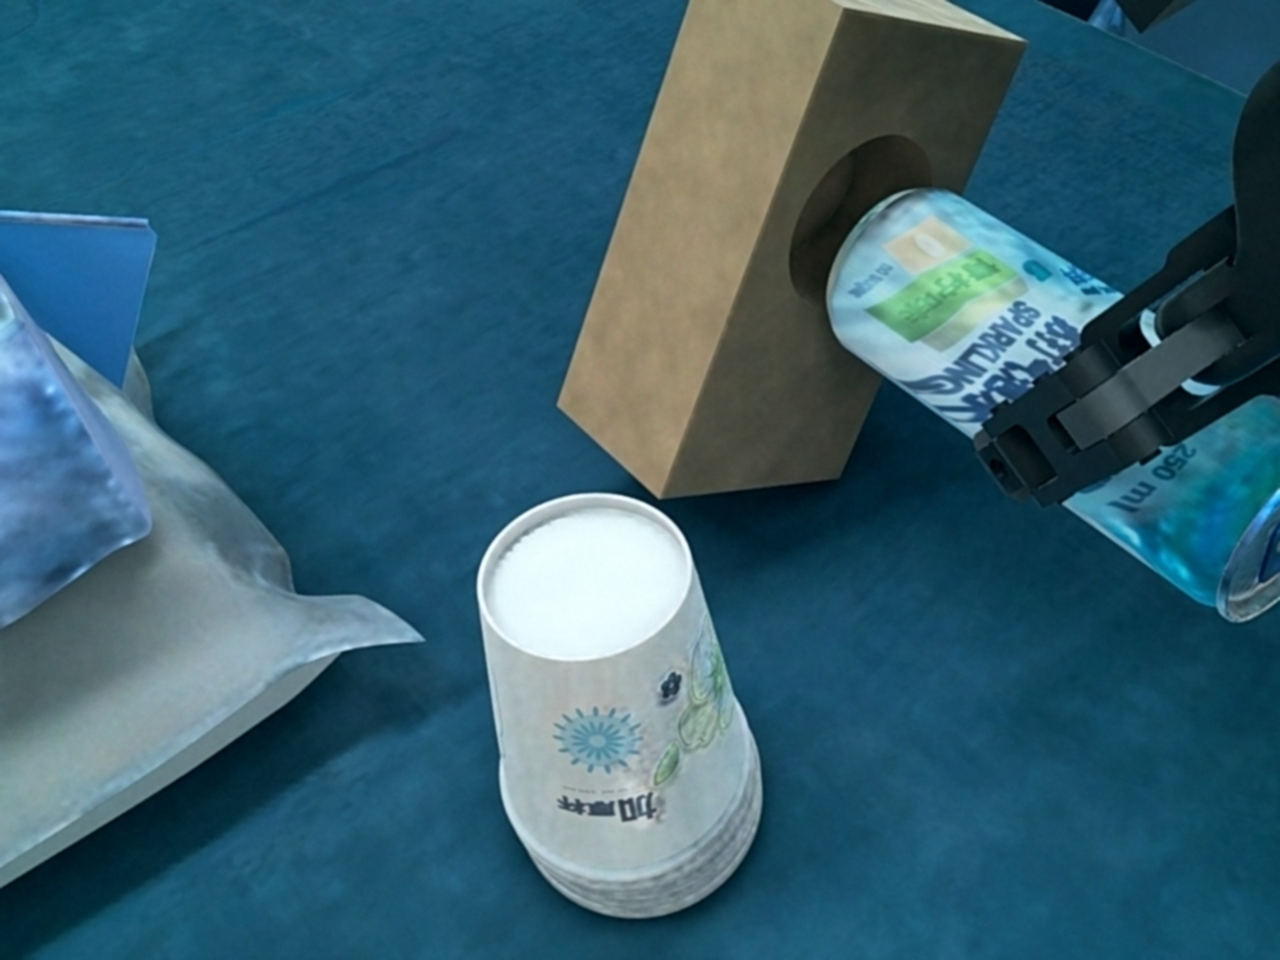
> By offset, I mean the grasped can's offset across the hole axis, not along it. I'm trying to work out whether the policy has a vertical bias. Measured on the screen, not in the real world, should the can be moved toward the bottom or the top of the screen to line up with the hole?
Top

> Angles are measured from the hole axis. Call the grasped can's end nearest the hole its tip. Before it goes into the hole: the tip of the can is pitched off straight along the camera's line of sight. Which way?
Toward the lens

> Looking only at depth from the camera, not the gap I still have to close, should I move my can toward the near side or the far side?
Toward the near side.

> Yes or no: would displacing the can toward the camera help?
Yes

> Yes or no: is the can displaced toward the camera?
No
